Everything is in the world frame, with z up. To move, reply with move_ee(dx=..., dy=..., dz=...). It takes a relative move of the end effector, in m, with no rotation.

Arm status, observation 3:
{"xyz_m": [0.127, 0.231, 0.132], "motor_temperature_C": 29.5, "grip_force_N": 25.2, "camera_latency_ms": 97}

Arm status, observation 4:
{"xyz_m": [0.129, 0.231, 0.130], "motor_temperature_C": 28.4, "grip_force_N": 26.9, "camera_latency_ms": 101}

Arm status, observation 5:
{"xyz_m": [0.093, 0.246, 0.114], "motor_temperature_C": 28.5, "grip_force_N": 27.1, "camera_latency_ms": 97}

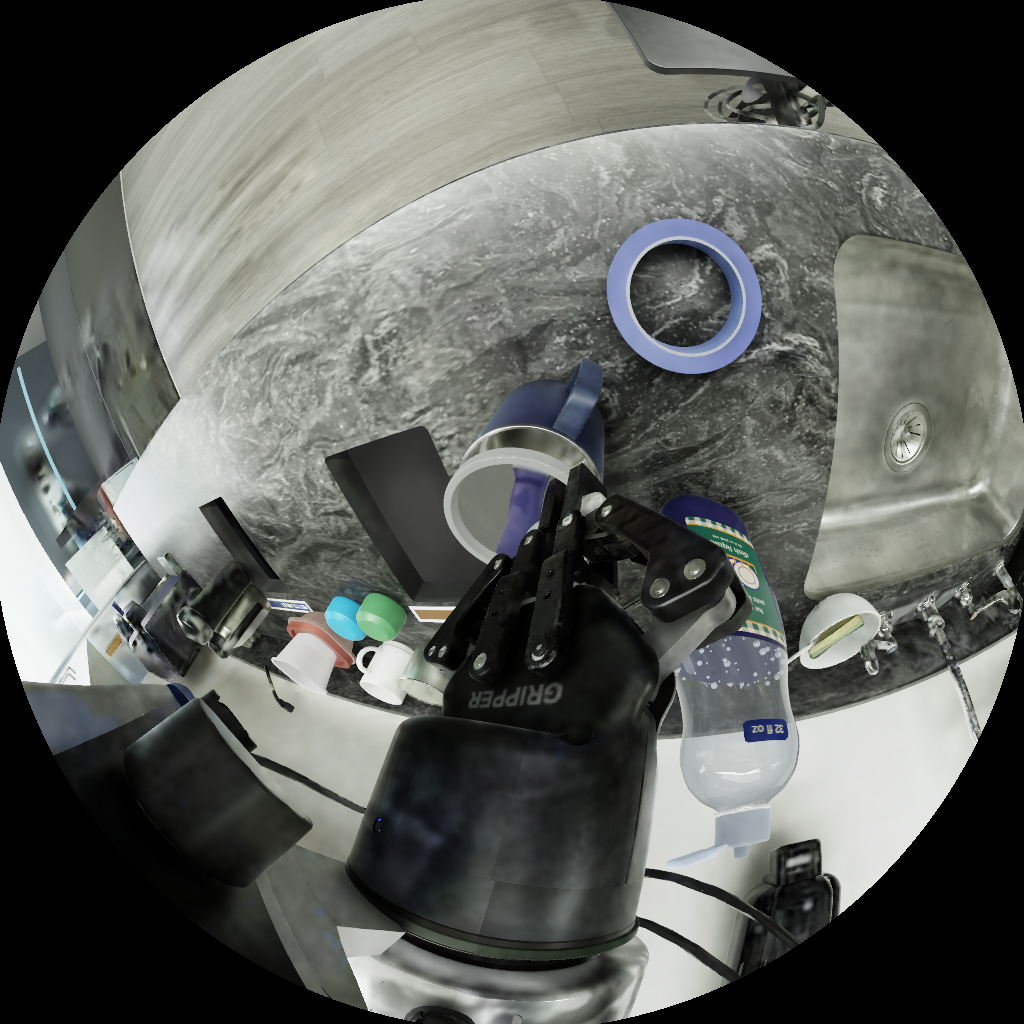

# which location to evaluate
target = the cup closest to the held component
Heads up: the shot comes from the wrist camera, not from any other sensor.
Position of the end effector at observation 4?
[0.129, 0.231, 0.130]

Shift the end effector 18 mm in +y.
move_ee(dx=0.000, dy=0.018, dz=0.000)

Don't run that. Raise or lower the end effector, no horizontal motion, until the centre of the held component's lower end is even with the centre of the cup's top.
move_ee(dx=0.000, dy=0.000, dz=-0.012)
